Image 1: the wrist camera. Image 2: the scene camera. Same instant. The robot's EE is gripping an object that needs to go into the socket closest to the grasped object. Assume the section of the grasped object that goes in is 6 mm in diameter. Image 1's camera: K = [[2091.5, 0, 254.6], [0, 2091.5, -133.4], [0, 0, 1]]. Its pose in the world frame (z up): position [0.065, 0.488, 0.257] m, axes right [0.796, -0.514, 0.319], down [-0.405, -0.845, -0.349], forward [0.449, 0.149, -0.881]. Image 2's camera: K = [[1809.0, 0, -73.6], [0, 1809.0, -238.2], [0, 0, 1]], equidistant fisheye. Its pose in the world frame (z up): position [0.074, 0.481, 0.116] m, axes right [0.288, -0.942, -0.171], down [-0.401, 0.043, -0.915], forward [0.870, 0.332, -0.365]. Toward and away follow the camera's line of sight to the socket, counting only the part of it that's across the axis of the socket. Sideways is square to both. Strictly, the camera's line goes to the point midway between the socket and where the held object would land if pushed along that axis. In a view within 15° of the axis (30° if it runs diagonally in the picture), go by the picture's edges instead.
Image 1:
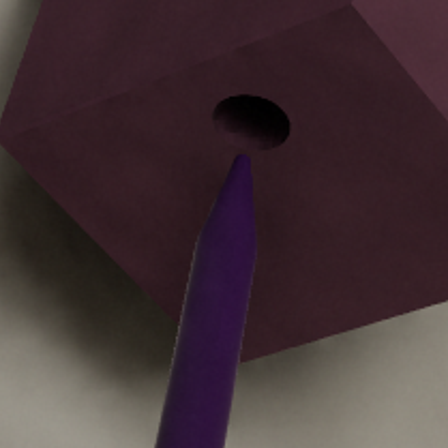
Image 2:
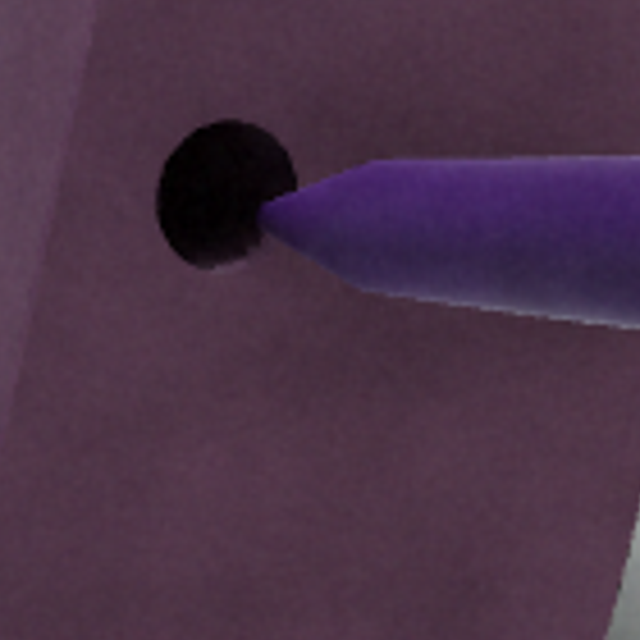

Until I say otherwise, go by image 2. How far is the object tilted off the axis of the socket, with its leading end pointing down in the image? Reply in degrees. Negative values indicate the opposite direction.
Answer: 5
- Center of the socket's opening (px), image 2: [227, 196]
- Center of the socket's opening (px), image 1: [251, 123]
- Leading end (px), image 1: [243, 158]
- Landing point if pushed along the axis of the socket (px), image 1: [250, 127]
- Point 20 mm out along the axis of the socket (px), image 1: [216, 274]
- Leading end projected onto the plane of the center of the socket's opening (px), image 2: [234, 206]
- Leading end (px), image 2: [269, 217]
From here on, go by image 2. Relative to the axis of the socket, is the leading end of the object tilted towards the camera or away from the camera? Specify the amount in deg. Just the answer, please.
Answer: Away, 4°
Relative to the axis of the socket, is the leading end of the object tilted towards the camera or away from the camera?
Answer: Away
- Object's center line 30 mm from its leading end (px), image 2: [593, 239]
